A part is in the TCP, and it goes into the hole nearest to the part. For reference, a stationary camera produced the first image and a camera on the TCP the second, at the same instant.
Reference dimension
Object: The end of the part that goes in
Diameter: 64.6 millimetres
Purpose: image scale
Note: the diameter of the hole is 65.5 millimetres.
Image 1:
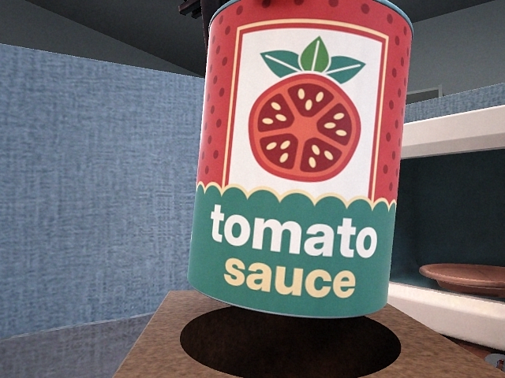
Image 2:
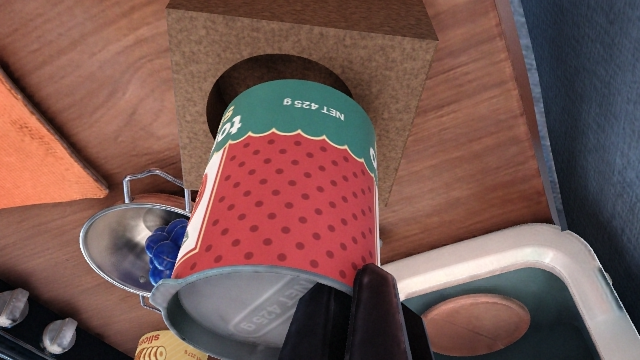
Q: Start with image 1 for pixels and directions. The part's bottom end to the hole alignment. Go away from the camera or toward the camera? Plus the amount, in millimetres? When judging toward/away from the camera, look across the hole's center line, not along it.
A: Toward, 7.3 mm
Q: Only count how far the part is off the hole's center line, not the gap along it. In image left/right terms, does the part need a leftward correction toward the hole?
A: No
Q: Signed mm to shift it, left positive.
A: -0.9 mm
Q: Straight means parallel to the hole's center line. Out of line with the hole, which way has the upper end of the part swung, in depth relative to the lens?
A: Toward the lens
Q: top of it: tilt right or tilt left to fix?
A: left
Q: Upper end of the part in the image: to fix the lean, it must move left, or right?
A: left
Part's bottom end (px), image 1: (283, 284)
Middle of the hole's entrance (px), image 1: (286, 330)
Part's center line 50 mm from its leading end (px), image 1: (297, 134)
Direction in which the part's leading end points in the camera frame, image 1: [-0.09, 1.00, -0.01]
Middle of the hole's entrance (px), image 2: (282, 122)
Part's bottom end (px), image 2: (298, 142)
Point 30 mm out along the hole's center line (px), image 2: (277, 167)
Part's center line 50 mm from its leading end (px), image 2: (284, 241)
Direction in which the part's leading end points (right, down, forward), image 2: [0.06, -0.73, 0.68]
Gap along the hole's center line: 12.8 mm
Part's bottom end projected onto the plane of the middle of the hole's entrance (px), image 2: (299, 124)
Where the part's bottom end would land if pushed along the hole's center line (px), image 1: (283, 323)
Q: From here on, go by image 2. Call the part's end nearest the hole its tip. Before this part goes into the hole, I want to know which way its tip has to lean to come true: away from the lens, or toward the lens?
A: Away from the lens
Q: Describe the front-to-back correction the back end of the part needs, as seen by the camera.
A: Leaning toward the camera
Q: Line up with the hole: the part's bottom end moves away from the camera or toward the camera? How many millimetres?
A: Toward, 0.5 mm
